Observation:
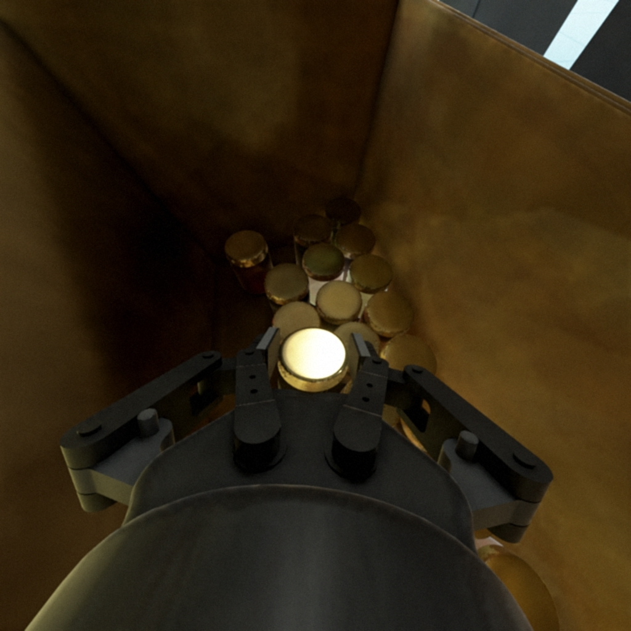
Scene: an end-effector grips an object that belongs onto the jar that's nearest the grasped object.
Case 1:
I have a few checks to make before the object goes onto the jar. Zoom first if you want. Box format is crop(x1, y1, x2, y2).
crop(250, 320, 360, 430)
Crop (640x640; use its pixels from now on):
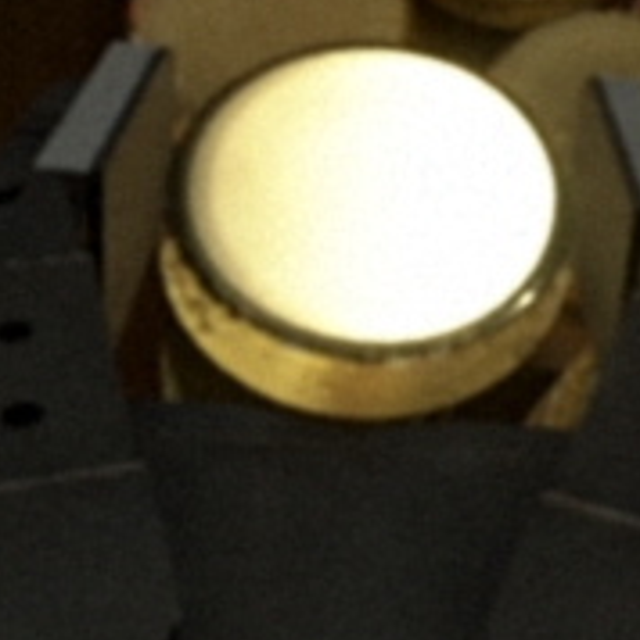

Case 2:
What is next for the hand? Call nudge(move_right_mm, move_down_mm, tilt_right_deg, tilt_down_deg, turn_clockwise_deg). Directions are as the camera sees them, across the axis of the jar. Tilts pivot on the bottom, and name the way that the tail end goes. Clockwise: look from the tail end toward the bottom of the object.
nudge(-9.6, 3.0, -3, 21, 0)

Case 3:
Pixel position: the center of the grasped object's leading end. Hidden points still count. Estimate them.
(366, 233)

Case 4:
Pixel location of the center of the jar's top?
(306, 324)

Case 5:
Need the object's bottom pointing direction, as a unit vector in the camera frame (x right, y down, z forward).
[-0.05, 0.73, 0.68]

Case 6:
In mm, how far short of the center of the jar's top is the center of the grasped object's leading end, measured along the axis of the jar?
Hard to tell when looking along the axis: probably 41 to 63 mm. A look from the side would help.

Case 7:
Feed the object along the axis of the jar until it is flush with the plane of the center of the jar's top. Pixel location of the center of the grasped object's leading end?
(368, 305)

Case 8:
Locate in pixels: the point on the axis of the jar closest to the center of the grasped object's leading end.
(289, 257)

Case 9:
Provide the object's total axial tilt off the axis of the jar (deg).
21
